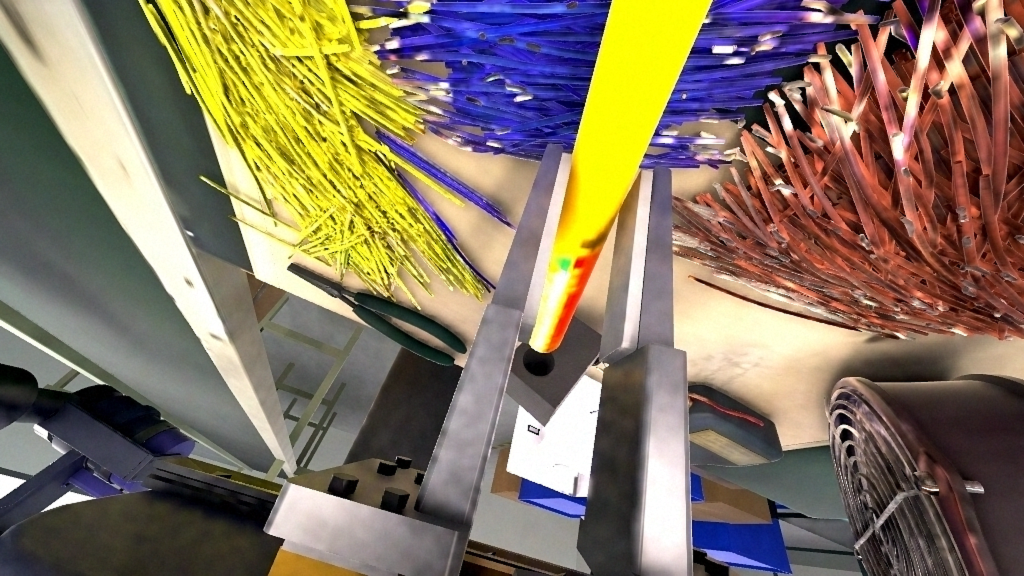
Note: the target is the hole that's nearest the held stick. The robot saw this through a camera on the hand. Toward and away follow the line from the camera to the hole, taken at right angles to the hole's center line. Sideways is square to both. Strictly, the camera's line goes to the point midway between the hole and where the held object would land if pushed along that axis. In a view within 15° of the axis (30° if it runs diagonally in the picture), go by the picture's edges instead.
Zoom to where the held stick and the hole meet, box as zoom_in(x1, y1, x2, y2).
zoom_in(420, 190, 600, 370)
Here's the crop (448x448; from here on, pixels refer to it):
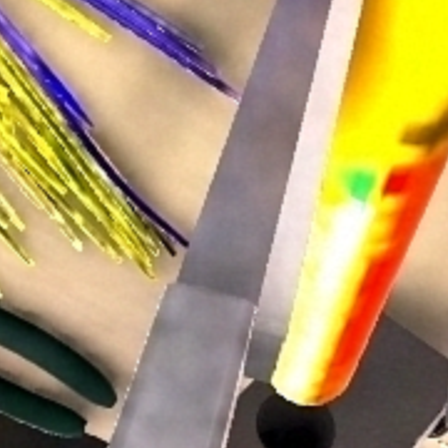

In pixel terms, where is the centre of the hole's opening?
[295, 425]

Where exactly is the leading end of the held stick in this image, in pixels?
[305, 370]

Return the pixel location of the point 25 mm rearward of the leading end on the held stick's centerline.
[330, 298]

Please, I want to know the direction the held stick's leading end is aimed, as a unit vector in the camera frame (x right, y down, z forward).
[-0.10, 0.61, 0.78]

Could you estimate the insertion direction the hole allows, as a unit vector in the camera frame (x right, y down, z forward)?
[-0.10, 0.63, 0.77]

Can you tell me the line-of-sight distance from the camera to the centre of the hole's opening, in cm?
19.3 cm

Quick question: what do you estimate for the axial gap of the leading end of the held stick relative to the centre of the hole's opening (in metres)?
0.0330

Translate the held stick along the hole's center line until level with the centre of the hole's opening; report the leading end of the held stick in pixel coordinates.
[280, 443]

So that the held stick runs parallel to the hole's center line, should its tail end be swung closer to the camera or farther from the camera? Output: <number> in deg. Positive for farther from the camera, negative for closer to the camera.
1

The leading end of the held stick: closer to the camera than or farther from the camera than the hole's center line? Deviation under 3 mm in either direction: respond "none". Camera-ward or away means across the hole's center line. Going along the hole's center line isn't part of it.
closer

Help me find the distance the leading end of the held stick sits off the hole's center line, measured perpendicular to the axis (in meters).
0.0060
